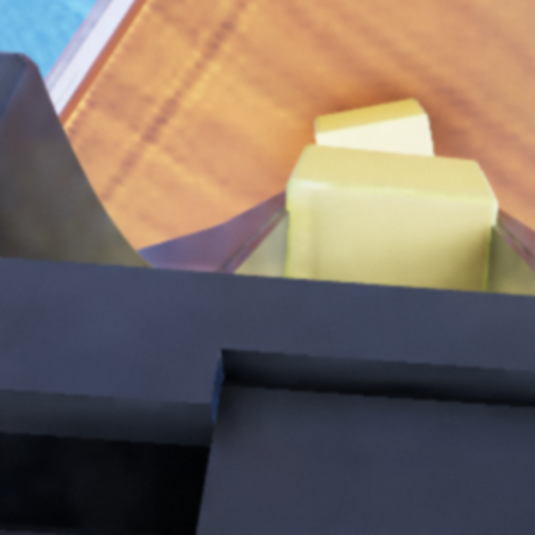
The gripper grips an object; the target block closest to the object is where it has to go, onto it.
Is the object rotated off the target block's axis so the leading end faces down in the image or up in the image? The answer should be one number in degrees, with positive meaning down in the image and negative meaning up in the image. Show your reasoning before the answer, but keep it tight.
Leading end at (384, 241)
20 mm back along its center line: (384, 276)
If it were straight, that would be at (394, 278)
The difference has a component of 2.3 px up in the image
At about 6.44 px/mm, that's 2.3 / 6.44 = 0.4 mm
Its tail end leans asin(0.4 / 20) = 1° that way, so its leading end points down in the image
Answer: 1
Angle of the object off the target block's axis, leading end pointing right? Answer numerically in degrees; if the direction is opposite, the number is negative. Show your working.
Leading end at (384, 241)
20 mm back along its center line: (384, 276)
If it were straight, that would be at (394, 278)
The difference has a component of 9.9 px left
At about 6.75 px/mm, that's 9.9 / 6.75 = 1.5 mm
Its tail end leans asin(1.5 / 20) = 4° that way, so its leading end points right
Answer: 4
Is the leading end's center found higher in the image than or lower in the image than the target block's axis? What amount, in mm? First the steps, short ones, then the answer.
Leading end at (384, 241), target block at (380, 177)
Gap along the axis ≈ 92.6 mm
Pushed straight on, it lands at (357, 141)
Its miss has a component of 36.0 px up in the image
Scale that way ≈ 3.79 px/mm
Offset = 36.0 / 3.79 = 9.5 mm
Answer: higher, 9.5 mm
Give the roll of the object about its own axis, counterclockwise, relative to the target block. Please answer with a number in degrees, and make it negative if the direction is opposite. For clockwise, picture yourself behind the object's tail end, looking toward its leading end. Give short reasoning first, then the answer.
Across its leading end, its midline runs from (298, 234) to (469, 248)
Matched to the target block, that would run from (300, 255) to (469, 226)
So it's rolled about 15° clockwise
Answer: -15
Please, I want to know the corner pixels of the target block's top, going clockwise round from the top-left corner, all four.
(313, 133), (427, 112), (445, 219), (335, 240)
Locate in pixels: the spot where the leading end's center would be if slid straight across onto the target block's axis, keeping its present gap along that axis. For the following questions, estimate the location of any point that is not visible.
(419, 294)
